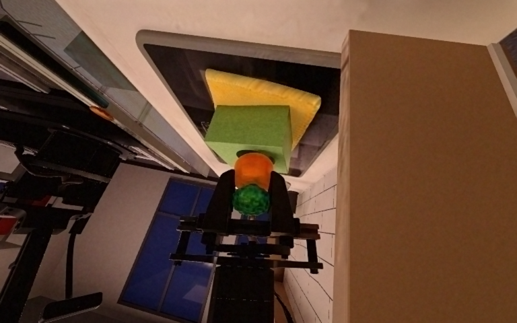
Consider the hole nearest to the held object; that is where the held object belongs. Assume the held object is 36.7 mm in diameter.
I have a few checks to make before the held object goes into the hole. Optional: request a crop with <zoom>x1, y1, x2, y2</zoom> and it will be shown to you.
<zoom>210, 130, 310, 230</zoom>
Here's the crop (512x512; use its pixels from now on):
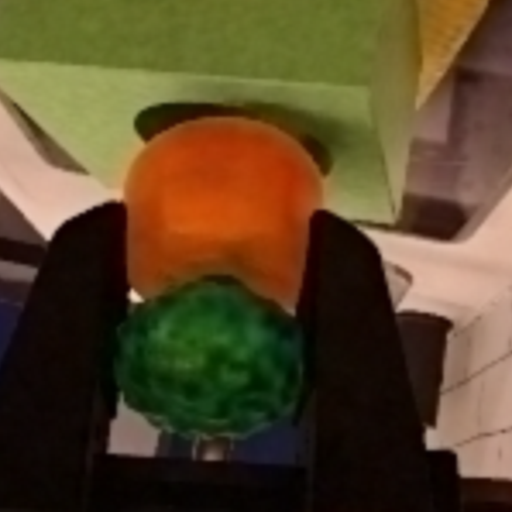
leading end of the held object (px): (226, 174)
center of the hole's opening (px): (232, 148)
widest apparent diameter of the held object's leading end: 180 px
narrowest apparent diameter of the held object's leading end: 115 px
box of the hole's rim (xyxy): [134, 101, 332, 186]
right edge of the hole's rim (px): (331, 171)
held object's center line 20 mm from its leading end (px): (220, 263)
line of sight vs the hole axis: 69°
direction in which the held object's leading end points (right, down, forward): [0.03, -0.76, 0.65]
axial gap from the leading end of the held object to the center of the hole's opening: 8.2 mm
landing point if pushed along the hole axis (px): (235, 134)
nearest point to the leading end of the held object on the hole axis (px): (223, 186)
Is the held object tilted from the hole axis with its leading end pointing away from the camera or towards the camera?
away
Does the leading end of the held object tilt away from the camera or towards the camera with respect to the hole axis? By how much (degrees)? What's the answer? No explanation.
21° away
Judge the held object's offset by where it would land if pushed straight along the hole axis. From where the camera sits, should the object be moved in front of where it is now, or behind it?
behind
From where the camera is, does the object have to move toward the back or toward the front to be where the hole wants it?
back
